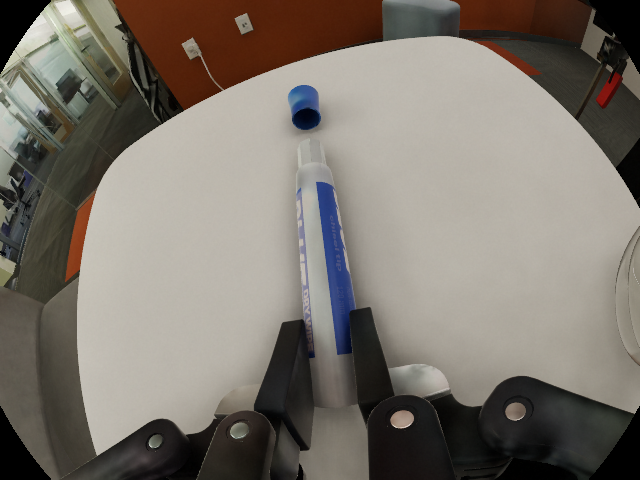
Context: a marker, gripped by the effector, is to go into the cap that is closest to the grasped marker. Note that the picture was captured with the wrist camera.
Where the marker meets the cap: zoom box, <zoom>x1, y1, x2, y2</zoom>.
<zoom>220, 70, 380, 230</zoom>
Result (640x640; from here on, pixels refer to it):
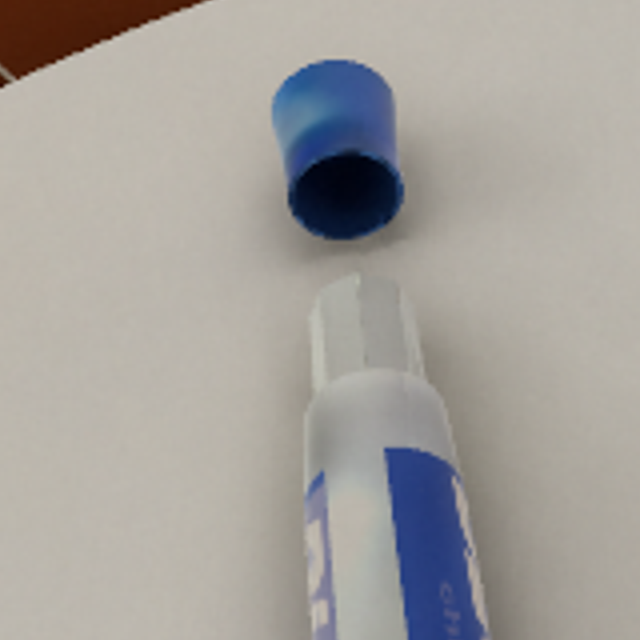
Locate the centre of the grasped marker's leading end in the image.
(361, 312)
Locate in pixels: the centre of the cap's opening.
(346, 196)
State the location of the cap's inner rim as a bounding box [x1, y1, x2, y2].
[293, 153, 398, 236]
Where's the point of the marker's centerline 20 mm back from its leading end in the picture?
(375, 426)
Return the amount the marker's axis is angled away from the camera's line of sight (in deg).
41
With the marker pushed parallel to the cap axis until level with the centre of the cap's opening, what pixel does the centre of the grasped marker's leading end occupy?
(347, 218)
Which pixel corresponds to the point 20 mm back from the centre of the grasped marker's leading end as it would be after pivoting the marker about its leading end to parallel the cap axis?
(378, 430)
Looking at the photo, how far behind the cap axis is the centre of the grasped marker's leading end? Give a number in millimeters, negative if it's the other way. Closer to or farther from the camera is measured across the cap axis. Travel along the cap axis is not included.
4
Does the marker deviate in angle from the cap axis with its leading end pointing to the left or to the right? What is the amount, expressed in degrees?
1° right
